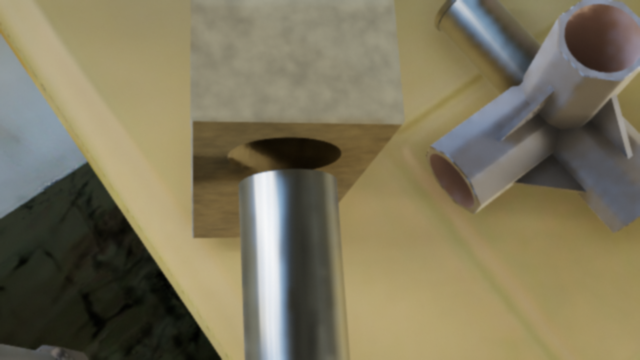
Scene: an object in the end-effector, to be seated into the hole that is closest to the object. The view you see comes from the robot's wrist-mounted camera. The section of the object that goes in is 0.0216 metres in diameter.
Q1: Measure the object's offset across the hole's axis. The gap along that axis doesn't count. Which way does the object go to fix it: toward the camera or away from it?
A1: Toward the camera, 3.7 mm.
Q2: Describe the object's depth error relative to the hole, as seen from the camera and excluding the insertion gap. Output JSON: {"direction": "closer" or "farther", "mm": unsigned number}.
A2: {"direction": "farther", "mm": 3.7}
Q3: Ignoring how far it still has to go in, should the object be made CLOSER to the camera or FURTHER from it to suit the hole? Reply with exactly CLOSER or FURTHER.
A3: CLOSER
